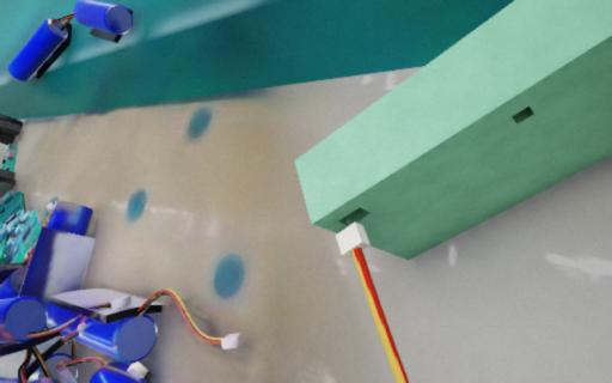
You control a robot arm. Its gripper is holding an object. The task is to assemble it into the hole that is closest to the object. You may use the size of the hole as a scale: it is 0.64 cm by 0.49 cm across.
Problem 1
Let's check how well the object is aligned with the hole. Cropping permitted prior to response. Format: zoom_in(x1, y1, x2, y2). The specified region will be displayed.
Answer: zoom_in(260, 150, 450, 340)
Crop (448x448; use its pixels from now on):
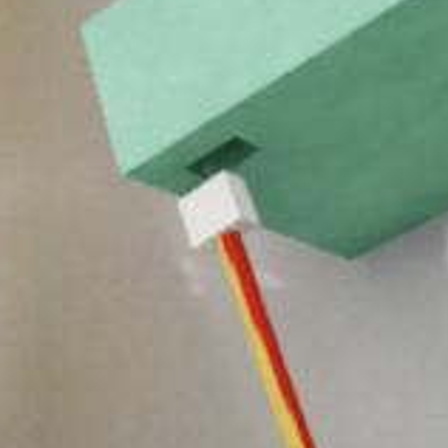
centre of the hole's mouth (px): [223, 159]
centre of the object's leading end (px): [212, 189]
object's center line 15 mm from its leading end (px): [253, 335]
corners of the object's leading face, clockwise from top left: [177, 199], [222, 168], [247, 180], [202, 210]
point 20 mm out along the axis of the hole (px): [288, 355]
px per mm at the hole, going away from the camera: 4.8
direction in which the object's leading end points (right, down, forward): [-0.17, -0.76, 0.63]
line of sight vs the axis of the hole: 63°
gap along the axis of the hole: 4 mm
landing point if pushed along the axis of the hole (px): [200, 152]
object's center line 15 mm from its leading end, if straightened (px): [260, 342]
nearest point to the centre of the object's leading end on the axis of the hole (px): [235, 195]
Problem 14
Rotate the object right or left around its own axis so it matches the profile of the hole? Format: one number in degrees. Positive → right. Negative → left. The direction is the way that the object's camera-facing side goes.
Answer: 3
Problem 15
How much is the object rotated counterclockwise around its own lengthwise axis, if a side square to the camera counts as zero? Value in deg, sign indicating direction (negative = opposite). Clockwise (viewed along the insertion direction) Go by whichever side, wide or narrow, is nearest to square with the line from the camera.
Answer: 33
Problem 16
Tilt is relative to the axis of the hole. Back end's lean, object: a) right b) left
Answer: b
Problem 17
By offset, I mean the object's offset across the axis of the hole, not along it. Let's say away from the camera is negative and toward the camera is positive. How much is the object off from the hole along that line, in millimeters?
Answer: +3 mm
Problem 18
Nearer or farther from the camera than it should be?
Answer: nearer
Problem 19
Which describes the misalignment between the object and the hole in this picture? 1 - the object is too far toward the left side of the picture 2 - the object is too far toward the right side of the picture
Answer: 1
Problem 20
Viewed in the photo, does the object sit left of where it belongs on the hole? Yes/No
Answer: Yes
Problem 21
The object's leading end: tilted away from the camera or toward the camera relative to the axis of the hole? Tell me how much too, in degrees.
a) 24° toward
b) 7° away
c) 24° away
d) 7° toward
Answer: b
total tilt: 7°
